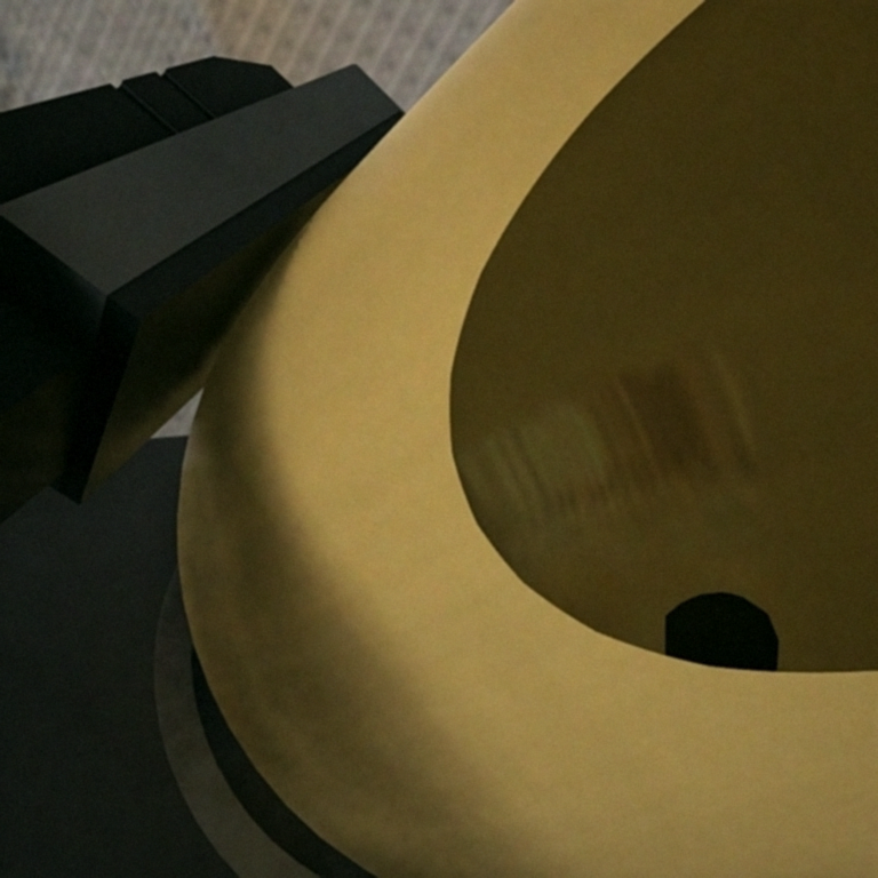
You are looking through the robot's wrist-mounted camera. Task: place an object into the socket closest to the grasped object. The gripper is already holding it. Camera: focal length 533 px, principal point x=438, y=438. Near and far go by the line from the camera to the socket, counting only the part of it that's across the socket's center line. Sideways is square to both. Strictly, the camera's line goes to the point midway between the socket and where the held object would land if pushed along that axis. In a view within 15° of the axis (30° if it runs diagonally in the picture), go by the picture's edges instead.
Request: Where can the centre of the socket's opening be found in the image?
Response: x=421, y=630

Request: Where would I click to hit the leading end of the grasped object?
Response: x=421, y=572

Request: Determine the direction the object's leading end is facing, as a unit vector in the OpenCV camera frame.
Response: [-0.37, 0.42, 0.83]

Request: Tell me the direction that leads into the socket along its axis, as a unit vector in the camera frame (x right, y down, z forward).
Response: [-0.41, 0.69, 0.60]

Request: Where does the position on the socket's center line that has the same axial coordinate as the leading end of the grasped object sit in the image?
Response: x=447, y=597

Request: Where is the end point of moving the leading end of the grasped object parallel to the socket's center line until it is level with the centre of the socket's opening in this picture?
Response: x=397, y=606

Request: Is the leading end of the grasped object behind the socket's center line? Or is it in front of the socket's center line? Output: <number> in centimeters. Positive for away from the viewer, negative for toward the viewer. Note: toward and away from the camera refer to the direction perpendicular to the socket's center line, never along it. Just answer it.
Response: 0.0

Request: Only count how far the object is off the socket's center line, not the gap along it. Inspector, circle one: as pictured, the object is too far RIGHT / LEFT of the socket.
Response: Left

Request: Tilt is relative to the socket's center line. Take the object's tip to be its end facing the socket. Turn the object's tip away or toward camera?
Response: toward

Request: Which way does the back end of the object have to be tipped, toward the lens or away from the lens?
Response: Away from the lens

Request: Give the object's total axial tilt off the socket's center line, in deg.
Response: 20.4
